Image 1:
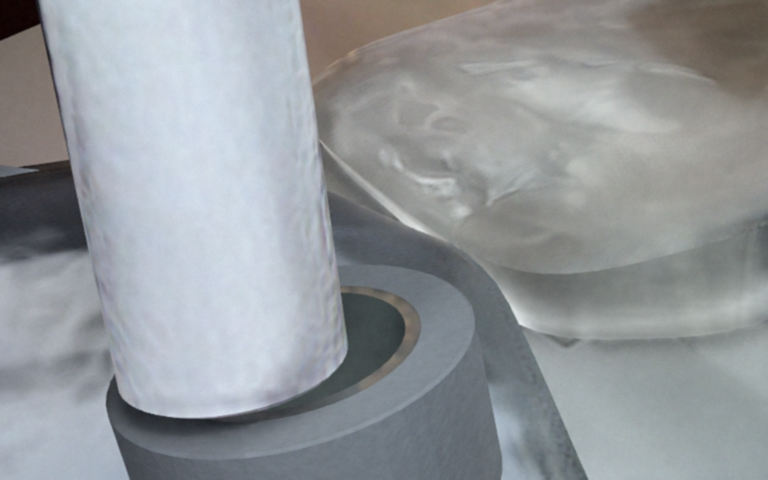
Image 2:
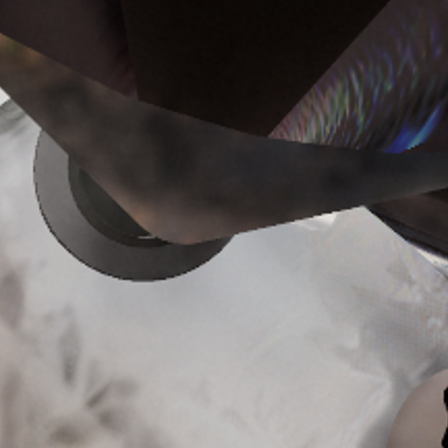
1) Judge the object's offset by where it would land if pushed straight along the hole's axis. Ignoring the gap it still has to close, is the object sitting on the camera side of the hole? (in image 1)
Yes
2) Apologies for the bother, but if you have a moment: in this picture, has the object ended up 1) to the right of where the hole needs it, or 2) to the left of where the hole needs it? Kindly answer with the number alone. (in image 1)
2
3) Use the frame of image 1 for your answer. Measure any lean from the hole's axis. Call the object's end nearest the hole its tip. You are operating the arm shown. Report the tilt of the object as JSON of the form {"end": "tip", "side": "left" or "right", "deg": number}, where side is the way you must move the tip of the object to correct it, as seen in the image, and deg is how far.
{"end": "tip", "side": "right", "deg": 5}
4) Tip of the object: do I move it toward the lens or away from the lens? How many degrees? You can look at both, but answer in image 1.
Away from the lens, 3°
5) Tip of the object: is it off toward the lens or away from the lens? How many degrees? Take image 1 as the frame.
Toward the lens, 3°
